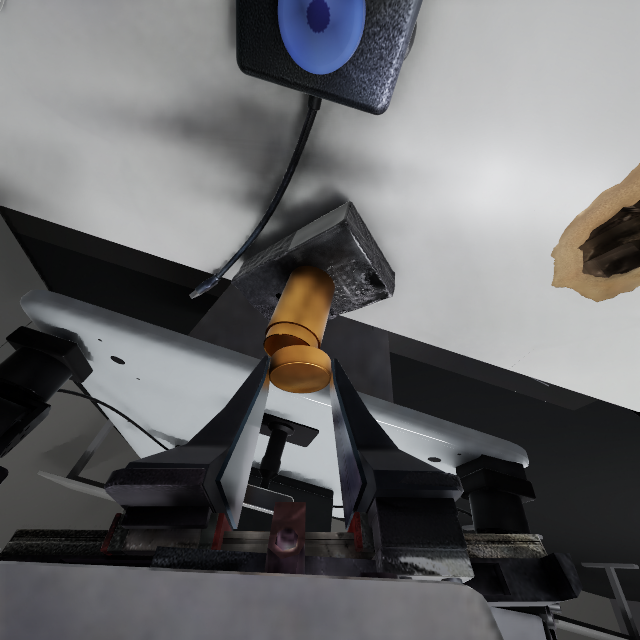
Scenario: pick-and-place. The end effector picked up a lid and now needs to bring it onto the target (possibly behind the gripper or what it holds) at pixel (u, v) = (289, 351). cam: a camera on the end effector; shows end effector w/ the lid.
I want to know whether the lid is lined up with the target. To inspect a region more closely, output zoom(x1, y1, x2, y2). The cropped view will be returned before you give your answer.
zoom(210, 250, 370, 410)
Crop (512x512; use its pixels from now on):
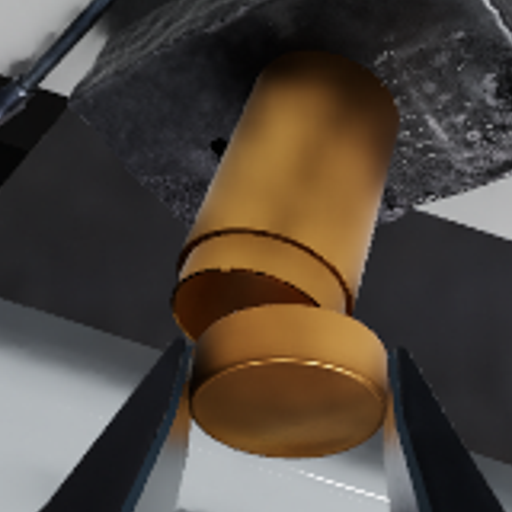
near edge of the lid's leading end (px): (310, 305)
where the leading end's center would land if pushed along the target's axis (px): (299, 335)
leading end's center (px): (291, 361)
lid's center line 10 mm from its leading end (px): (288, 412)
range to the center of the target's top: 16.3 cm
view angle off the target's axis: 56 degrees
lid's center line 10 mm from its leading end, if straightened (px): (276, 411)
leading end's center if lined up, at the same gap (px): (244, 350)
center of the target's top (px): (253, 324)
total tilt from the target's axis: 11 degrees
